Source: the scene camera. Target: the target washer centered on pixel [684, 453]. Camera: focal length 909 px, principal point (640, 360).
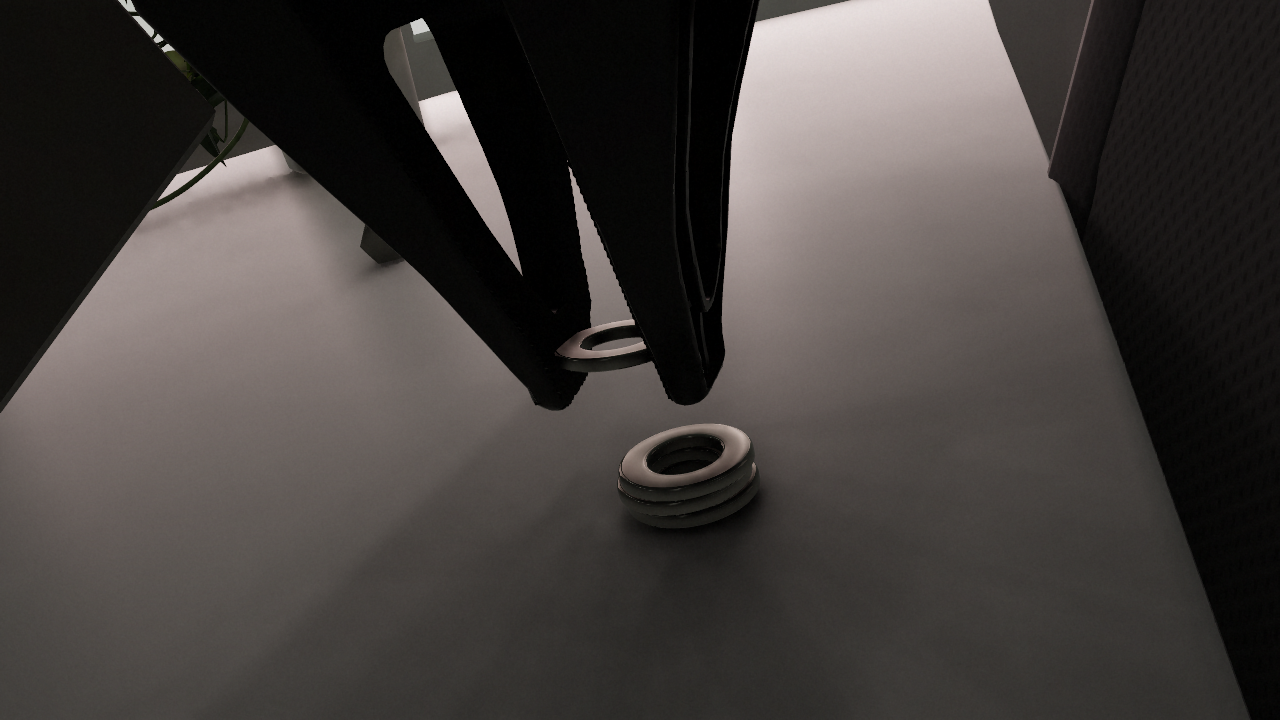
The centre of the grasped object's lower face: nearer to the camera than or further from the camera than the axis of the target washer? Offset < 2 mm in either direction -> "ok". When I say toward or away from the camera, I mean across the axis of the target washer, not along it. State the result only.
further

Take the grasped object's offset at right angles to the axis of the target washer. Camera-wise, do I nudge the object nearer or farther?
nearer

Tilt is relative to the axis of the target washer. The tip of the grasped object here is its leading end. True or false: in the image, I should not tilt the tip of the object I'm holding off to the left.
True

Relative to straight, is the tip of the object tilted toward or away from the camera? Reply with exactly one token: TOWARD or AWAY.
TOWARD
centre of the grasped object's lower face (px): (619, 349)
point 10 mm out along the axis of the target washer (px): (669, 390)
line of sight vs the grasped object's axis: 74 degrees
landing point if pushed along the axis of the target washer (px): (639, 428)
